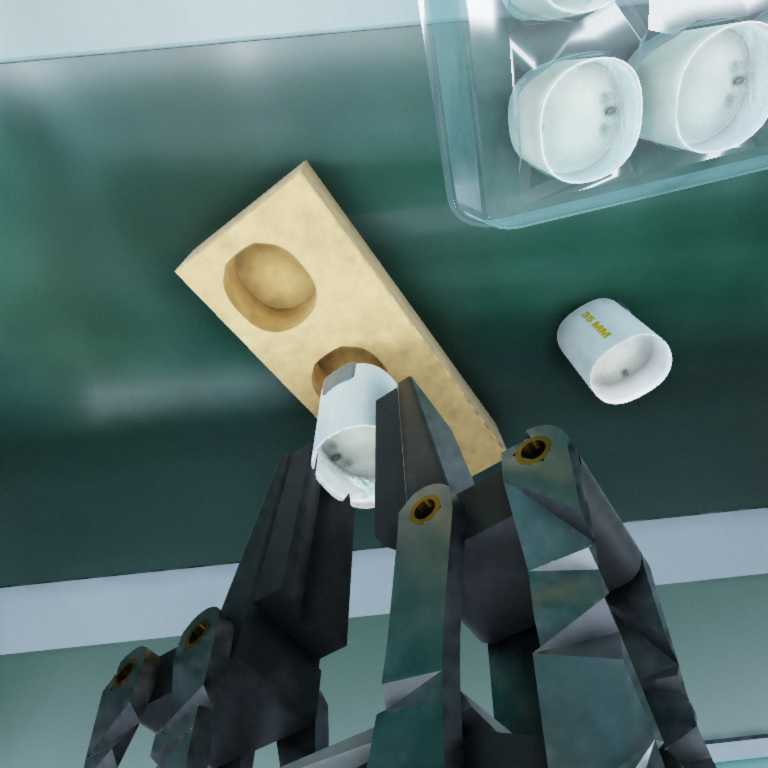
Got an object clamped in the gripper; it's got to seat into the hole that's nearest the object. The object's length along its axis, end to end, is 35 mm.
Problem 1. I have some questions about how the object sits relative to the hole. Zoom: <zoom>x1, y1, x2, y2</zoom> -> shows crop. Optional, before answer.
<zoom>230, 290, 460, 520</zoom>
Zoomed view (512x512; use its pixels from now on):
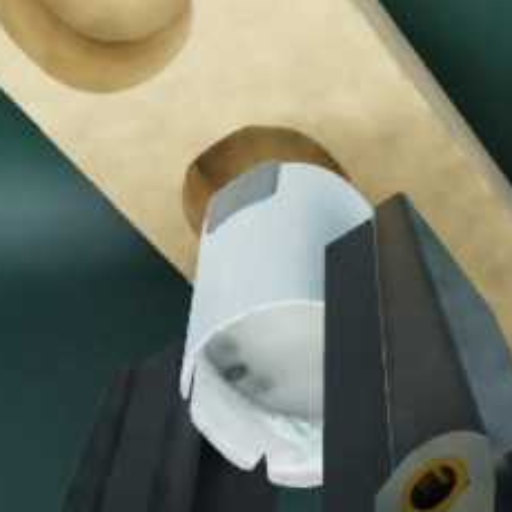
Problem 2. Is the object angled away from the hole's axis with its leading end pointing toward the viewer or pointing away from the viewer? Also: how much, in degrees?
away, 1 deg
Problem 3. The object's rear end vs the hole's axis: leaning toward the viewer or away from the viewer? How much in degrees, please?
toward, 1 deg
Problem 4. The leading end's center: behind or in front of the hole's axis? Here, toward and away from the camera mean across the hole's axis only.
in front
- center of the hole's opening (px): [271, 206]
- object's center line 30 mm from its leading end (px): [298, 369]
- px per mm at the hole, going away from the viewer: 5.0
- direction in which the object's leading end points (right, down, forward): [-0.05, -0.52, 0.86]
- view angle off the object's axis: 33 deg
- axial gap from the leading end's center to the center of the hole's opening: 22 mm
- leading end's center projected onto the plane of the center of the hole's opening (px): [292, 171]
